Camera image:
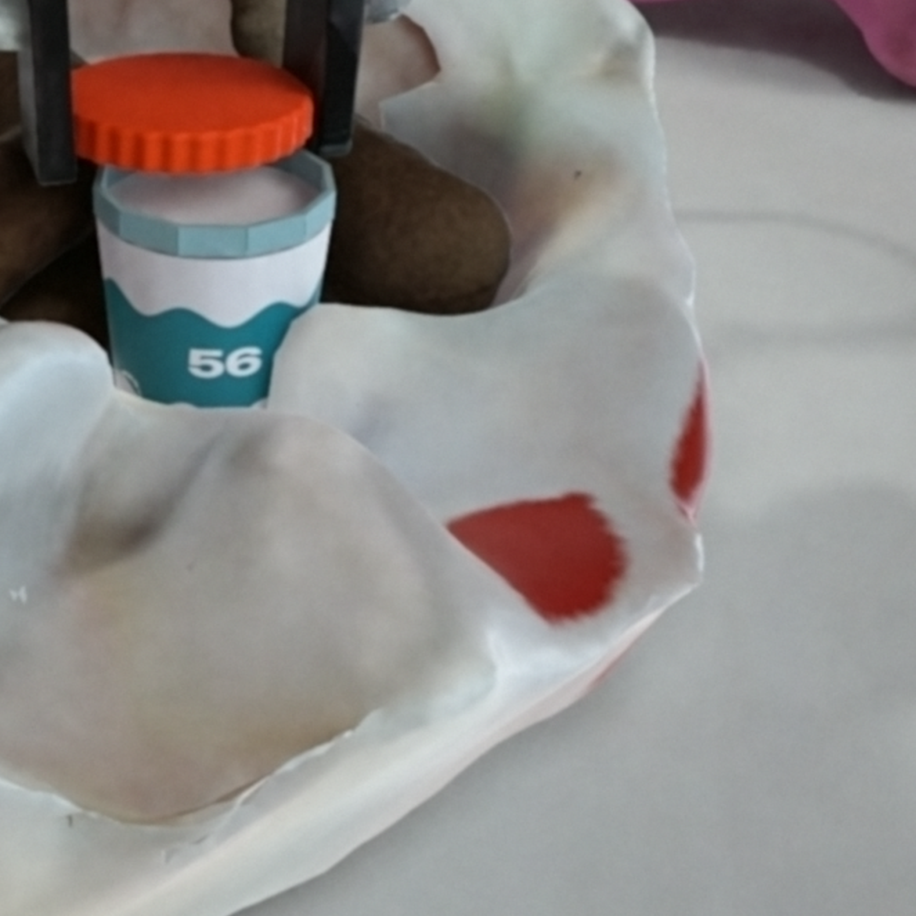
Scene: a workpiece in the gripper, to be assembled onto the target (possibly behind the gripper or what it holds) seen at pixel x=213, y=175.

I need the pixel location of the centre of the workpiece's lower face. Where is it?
(179, 125)
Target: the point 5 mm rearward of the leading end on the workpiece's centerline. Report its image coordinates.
(180, 102)
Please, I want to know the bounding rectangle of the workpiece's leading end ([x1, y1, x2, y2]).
[51, 84, 311, 176]
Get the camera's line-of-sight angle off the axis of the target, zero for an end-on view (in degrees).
66.4°
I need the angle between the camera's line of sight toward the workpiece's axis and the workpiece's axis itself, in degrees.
69.6°
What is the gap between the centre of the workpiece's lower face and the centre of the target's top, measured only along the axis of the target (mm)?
4.2 mm
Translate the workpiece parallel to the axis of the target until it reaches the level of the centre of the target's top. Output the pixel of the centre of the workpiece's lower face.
(179, 145)
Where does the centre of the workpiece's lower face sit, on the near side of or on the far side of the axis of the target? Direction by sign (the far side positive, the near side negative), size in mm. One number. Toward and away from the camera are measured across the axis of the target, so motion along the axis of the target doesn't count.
15.1
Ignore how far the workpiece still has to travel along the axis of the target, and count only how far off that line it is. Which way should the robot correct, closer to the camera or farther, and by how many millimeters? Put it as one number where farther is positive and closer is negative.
-15.1 mm
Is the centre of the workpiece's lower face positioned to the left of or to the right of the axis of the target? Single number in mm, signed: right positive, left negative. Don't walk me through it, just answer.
-6.6
